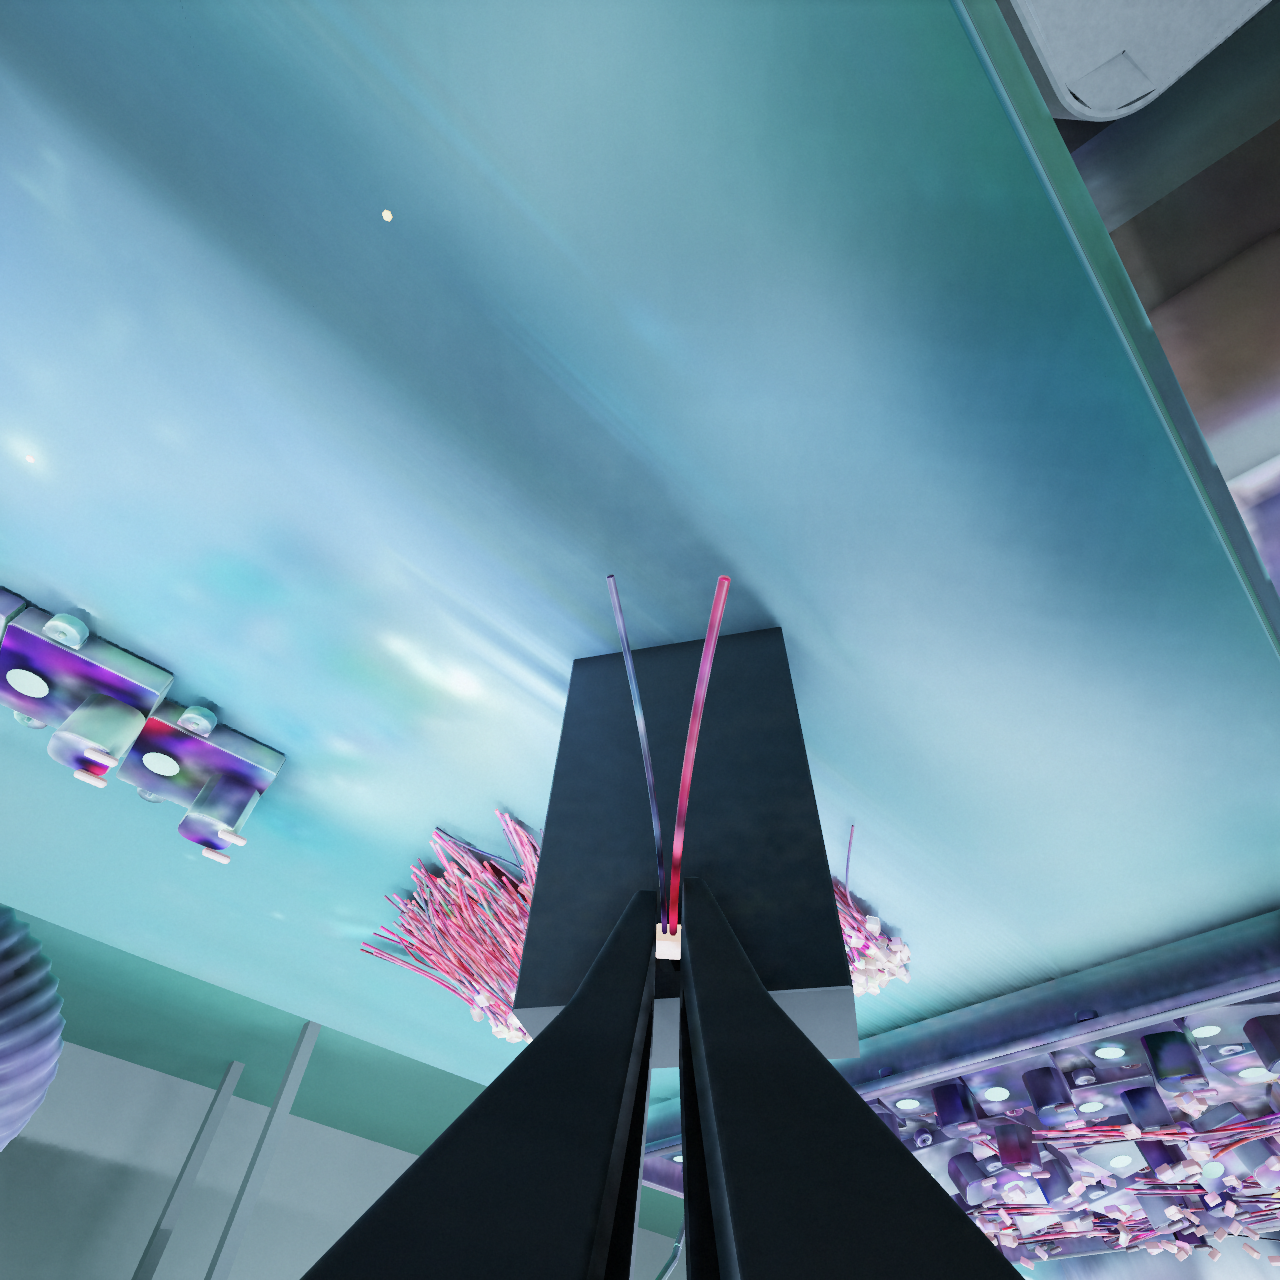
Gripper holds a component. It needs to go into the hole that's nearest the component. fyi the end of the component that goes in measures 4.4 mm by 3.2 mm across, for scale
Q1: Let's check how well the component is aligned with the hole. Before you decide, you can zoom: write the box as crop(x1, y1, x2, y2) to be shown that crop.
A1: crop(530, 750, 750, 970)
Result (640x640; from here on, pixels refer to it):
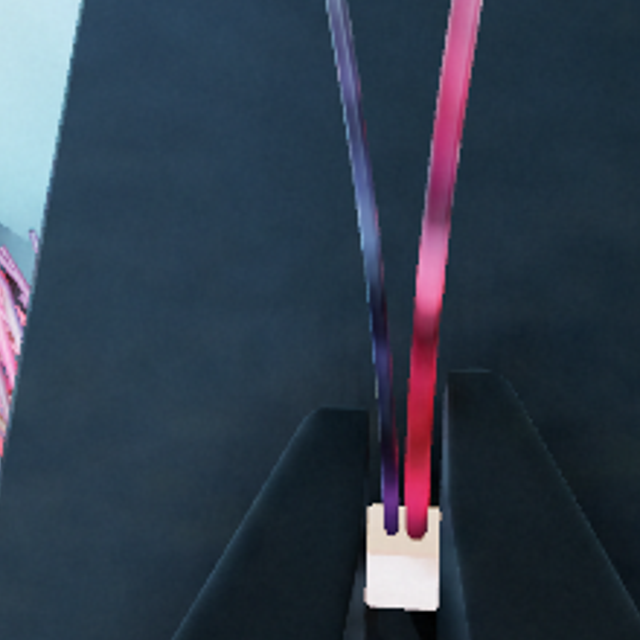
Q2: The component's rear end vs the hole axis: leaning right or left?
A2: right
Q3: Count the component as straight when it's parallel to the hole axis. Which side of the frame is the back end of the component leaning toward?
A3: Right
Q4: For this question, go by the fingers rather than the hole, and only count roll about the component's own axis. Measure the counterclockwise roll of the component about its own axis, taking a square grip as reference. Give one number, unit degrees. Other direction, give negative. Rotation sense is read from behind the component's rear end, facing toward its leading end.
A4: -1
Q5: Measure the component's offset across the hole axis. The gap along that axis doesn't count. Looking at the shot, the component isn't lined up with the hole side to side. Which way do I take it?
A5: Right
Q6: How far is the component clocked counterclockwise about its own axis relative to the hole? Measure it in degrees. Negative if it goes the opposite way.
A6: -3
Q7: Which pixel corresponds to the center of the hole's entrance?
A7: x=450, y=579
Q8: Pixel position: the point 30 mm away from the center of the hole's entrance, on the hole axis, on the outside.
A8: x=331, y=265
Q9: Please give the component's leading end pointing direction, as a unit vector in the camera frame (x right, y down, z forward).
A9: [0.02, 0.79, 0.61]
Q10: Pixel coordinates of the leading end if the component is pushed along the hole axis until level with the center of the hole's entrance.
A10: x=407, y=593
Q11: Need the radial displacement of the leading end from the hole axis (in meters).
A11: 0.0025
